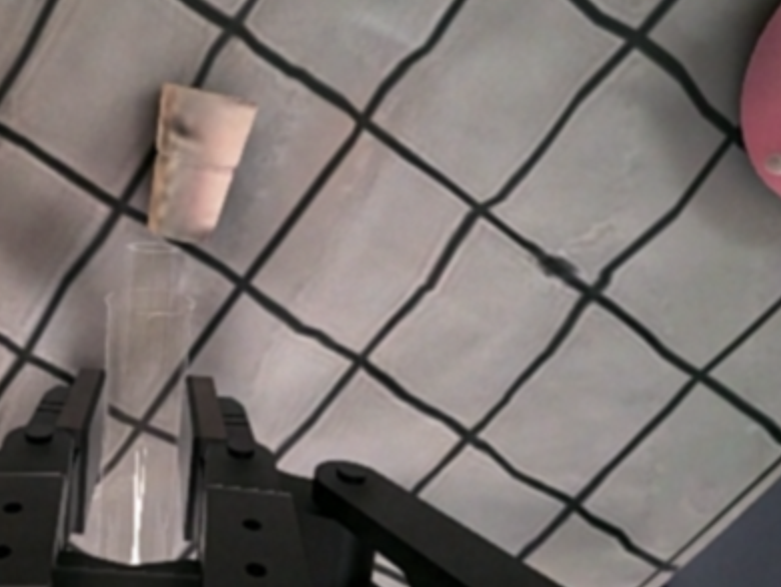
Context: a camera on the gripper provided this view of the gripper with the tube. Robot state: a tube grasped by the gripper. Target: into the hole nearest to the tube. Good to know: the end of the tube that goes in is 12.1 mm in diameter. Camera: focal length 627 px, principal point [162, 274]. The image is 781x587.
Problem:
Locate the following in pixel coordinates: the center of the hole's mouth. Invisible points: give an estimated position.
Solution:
[178, 234]
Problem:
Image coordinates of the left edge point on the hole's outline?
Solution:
[150, 228]
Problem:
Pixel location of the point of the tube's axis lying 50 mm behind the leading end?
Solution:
[141, 449]
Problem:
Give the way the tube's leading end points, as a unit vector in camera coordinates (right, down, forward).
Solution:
[0.06, -0.98, -0.21]
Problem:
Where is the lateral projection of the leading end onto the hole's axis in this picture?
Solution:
[175, 249]
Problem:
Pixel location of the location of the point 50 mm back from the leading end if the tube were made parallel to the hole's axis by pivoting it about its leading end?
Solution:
[112, 438]
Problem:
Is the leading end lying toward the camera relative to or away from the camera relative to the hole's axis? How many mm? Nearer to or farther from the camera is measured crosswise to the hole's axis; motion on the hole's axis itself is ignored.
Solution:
Unclear from this view: somewhere between 10 mm toward and 0 mm. I'd look again from closer, or from another side.
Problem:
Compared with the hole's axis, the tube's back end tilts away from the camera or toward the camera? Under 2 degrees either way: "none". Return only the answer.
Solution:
Toward
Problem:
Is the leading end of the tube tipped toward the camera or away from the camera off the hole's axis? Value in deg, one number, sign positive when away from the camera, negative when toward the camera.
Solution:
3
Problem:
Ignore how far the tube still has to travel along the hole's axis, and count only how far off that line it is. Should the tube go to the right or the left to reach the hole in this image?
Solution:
The right
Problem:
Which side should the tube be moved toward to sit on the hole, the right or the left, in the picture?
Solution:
right
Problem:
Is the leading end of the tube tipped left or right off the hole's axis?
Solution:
Left
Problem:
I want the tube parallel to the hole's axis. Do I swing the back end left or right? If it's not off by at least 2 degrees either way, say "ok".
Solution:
Left
